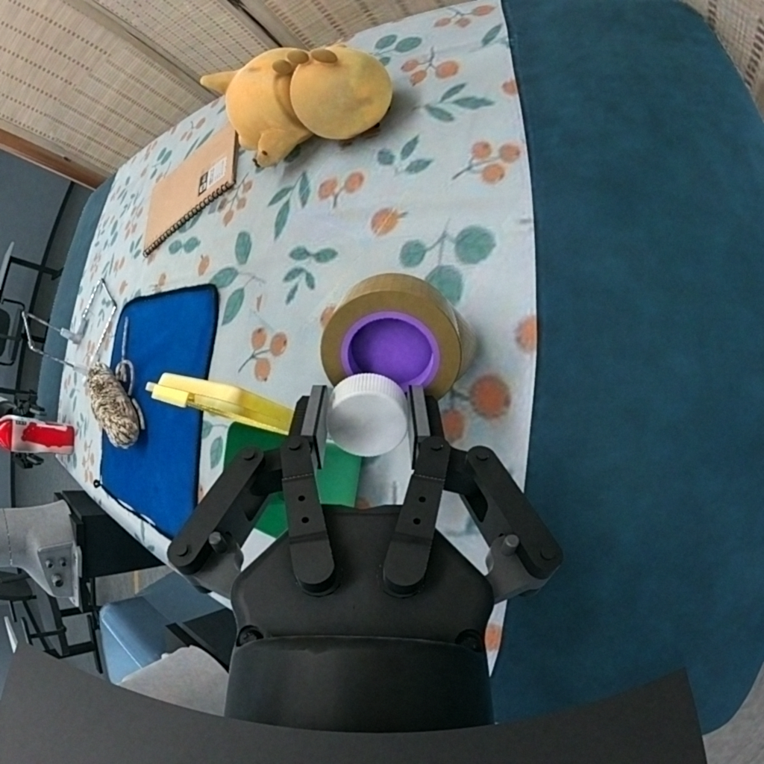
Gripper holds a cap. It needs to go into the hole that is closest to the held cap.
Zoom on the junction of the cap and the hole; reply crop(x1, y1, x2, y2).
crop(200, 260, 490, 550)
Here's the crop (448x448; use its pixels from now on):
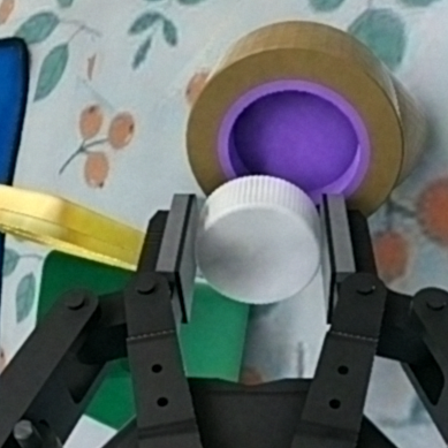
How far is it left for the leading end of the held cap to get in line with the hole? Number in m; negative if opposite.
-0.0056
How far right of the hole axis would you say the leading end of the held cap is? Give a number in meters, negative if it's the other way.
-0.0056
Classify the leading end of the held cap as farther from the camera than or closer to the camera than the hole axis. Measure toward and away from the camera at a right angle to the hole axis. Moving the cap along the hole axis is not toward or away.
Farther
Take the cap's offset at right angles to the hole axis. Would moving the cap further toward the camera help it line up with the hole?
Yes
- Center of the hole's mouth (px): (293, 151)
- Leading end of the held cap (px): (259, 227)
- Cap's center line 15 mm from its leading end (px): (258, 255)
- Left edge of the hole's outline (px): (228, 138)
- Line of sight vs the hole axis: 28°
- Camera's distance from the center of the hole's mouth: 18.5 cm
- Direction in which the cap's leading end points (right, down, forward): [0.00, -0.53, 0.85]
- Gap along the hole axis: 0.0025 m
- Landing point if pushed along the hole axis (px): (260, 223)
